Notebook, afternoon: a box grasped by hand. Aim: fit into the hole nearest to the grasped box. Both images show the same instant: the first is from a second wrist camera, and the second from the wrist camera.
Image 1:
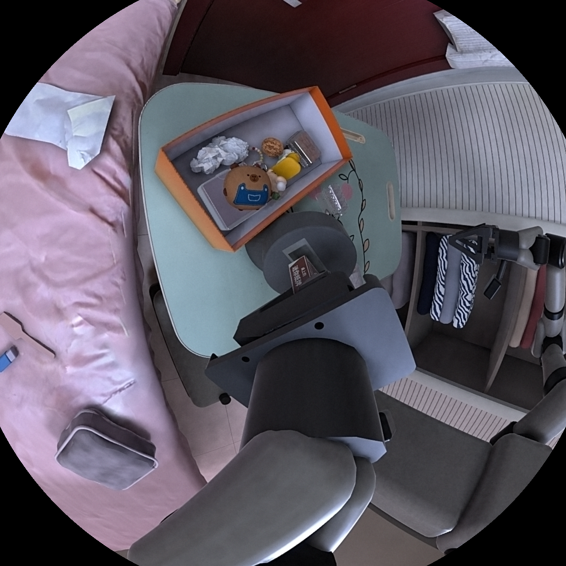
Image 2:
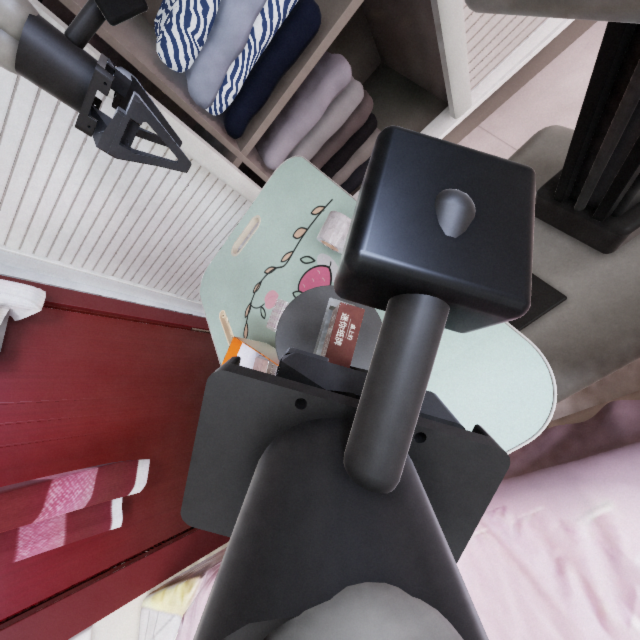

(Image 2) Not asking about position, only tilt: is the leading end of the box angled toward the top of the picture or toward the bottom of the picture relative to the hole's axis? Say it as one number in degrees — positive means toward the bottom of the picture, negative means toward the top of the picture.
-1
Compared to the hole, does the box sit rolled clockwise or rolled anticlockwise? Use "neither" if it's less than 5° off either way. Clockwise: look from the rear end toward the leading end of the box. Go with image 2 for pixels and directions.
neither
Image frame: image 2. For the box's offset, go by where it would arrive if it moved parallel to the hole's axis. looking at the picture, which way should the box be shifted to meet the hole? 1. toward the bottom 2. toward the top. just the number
2
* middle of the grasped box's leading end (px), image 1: [311, 278]
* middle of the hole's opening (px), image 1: [311, 267]
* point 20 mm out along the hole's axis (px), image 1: [314, 280]
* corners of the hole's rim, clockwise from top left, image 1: [287, 254], [305, 243], [331, 279], [315, 287]
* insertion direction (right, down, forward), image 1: [-0.09, -0.71, 0.70]
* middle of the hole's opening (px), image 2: [331, 339]
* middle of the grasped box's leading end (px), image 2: [334, 346]
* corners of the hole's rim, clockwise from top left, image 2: [330, 305], [351, 311], [333, 375], [311, 368]
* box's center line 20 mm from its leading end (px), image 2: [337, 346]
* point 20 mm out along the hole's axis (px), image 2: [335, 338]
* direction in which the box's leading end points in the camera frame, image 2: [-0.07, 0.10, 0.99]
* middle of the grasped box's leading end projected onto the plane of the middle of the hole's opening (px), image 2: [330, 346]
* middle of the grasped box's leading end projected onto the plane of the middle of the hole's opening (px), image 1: [307, 264]
